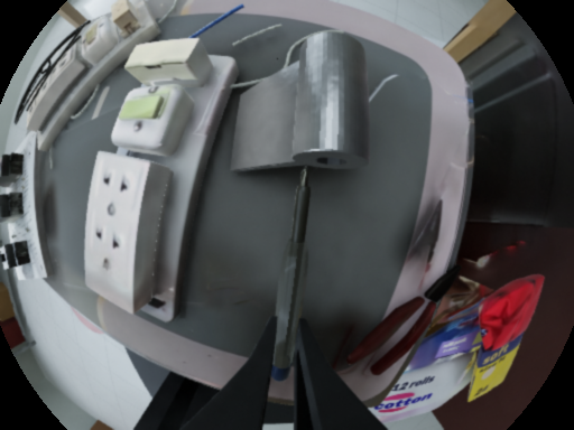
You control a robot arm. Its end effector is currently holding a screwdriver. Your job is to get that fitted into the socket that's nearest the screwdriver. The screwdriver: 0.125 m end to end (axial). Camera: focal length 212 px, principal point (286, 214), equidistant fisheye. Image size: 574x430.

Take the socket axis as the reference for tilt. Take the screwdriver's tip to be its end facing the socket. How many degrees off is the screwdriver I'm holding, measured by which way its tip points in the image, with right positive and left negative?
3°
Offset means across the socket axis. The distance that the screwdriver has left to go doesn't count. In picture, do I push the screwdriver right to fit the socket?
Yes
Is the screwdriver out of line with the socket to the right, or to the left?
left
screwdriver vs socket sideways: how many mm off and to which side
9 mm, left
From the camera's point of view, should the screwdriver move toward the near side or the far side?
Toward the far side.
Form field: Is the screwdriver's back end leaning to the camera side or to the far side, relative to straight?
The back end leans 11° to the far side.
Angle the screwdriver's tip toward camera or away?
away
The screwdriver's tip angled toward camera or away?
toward
